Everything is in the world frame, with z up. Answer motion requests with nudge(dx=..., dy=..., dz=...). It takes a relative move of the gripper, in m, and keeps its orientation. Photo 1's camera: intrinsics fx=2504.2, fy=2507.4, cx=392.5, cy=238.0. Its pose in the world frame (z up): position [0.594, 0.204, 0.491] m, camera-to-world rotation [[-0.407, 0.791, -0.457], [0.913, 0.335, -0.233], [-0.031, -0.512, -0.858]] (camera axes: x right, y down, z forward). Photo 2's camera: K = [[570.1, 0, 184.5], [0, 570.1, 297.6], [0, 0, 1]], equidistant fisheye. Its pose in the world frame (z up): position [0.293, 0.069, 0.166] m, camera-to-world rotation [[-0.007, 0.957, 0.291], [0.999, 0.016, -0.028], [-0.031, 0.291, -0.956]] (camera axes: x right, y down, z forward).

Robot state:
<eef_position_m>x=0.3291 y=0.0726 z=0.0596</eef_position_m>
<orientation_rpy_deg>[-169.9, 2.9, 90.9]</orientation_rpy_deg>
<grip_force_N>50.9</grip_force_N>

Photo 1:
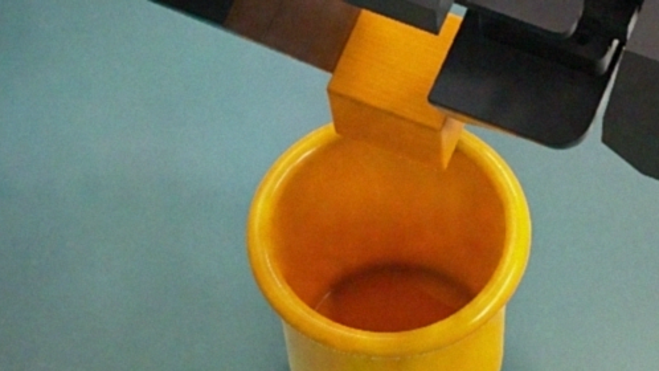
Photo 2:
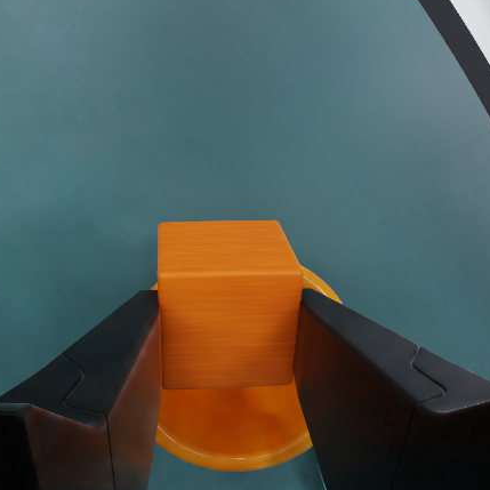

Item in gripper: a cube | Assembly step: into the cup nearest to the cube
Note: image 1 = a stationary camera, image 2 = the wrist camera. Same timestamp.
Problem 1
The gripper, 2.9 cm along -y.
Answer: nudge(dx=0.0000, dy=-0.0290, dz=0.0000)
